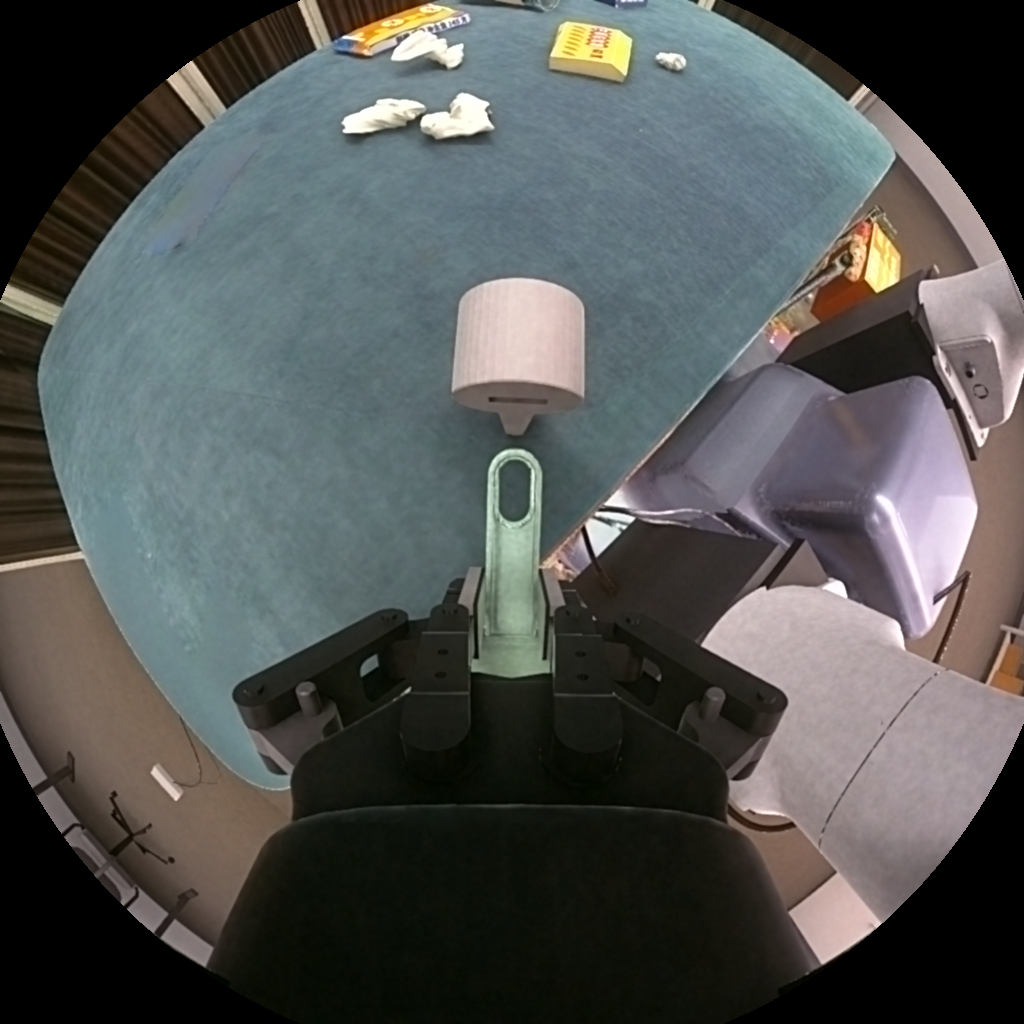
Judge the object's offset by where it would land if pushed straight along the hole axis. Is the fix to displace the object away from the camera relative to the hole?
No
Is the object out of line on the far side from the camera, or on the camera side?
On the far side from the camera, 6.0 mm.
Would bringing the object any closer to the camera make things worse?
No
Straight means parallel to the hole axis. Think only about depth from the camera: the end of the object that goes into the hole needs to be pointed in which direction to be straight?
Away from the camera
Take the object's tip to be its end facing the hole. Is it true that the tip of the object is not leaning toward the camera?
No
